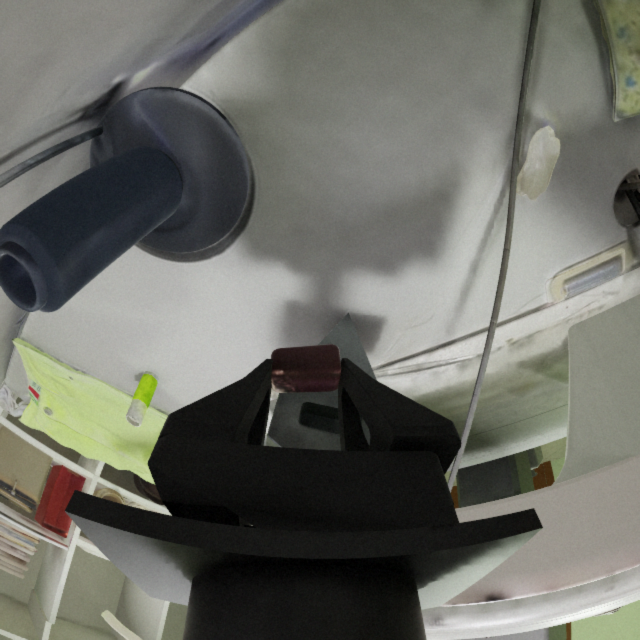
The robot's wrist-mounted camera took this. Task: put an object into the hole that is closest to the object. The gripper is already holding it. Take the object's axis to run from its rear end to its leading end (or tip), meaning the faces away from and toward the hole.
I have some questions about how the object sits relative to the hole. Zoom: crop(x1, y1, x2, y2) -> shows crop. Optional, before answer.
crop(170, 310, 380, 520)
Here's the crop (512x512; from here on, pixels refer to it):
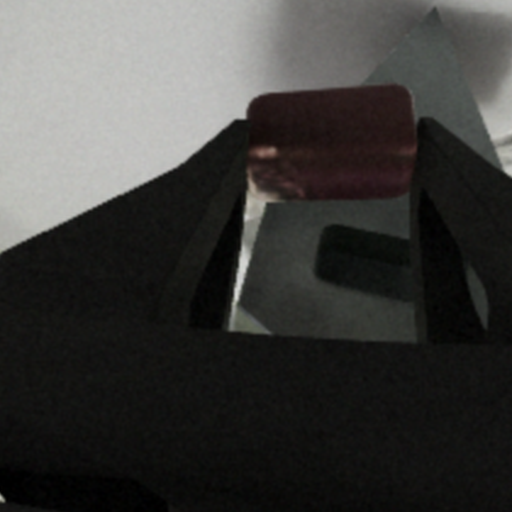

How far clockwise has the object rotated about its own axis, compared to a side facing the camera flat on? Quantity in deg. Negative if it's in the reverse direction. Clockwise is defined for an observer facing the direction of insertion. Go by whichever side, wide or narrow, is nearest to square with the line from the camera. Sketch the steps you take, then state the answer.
Across its leading end, its midline runs from (253, 176) to (406, 168)
Square to the camera, that would run from (253, 183) to (405, 161)
So it's rolled about 6° clockwise
=> +6

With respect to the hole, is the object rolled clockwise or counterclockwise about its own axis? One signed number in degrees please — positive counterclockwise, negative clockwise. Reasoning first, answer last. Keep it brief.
Across its leading end, its midline runs from (253, 176) to (406, 168)
Matched to the hole, that would run from (255, 161) to (405, 184)
So it's rolled about 13° counterclockwise
=> +13

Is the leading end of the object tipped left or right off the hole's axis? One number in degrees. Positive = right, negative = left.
+8

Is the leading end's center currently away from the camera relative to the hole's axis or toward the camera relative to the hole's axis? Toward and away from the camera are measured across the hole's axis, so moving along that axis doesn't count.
away

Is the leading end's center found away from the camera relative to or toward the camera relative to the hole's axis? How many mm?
away, 4.3 mm

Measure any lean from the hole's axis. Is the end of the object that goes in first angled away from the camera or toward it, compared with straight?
away

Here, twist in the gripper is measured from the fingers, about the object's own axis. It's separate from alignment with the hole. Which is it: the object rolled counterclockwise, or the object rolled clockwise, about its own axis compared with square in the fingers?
counterclockwise

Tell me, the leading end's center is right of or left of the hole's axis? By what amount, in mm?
left, 18.4 mm

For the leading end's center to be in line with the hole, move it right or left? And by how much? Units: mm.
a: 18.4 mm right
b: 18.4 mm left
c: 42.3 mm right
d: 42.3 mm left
a
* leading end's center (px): (329, 173)
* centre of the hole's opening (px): (392, 266)
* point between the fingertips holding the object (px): (332, 146)
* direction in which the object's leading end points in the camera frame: [0.03, 0.60, 0.80]
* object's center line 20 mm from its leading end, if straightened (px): (342, 112)
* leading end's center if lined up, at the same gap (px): (412, 215)
